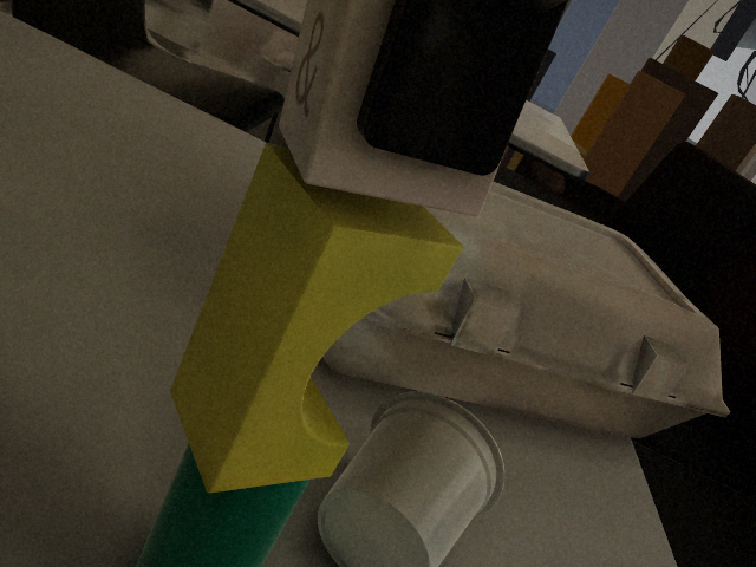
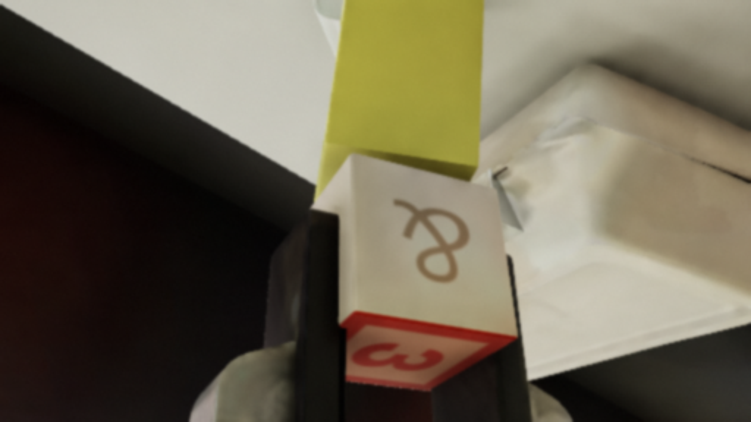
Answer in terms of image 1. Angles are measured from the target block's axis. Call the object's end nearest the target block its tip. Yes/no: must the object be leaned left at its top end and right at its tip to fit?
no
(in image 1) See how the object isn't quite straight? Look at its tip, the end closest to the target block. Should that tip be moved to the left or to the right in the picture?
Left
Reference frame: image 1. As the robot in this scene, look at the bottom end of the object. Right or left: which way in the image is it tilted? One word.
right
